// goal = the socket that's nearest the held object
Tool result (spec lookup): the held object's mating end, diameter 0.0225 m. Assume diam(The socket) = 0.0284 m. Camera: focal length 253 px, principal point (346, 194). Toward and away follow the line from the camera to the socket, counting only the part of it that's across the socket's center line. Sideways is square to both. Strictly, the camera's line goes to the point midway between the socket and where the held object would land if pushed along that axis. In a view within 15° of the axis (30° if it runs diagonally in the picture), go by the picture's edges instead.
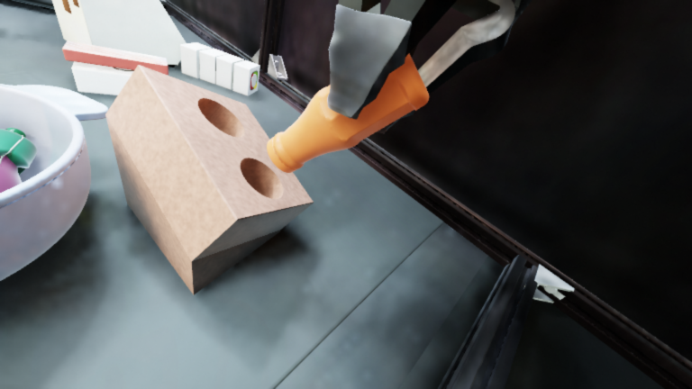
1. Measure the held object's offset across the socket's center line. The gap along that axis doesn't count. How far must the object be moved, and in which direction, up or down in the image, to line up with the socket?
2 mm down

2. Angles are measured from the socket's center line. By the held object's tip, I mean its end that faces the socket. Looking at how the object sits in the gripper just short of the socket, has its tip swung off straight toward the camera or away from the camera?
Its tip has swung 10° away from the camera.

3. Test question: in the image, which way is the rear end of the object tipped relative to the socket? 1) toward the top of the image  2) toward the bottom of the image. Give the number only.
2

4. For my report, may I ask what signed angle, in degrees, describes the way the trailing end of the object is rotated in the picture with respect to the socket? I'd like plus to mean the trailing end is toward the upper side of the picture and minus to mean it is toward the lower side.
-9°

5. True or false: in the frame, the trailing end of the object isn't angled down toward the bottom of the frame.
False
